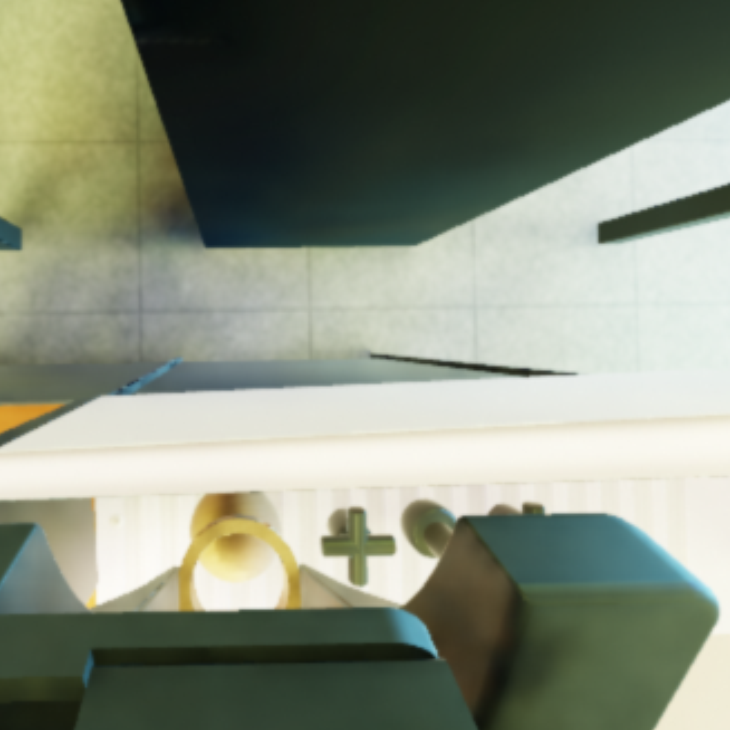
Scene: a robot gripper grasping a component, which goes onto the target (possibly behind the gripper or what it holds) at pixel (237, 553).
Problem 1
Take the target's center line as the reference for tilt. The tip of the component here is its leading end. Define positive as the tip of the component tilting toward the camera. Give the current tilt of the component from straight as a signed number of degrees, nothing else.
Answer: -18

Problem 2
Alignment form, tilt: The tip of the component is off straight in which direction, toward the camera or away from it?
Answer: The tip is off straight by 18° away from the camera.

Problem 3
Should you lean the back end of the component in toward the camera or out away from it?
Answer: away
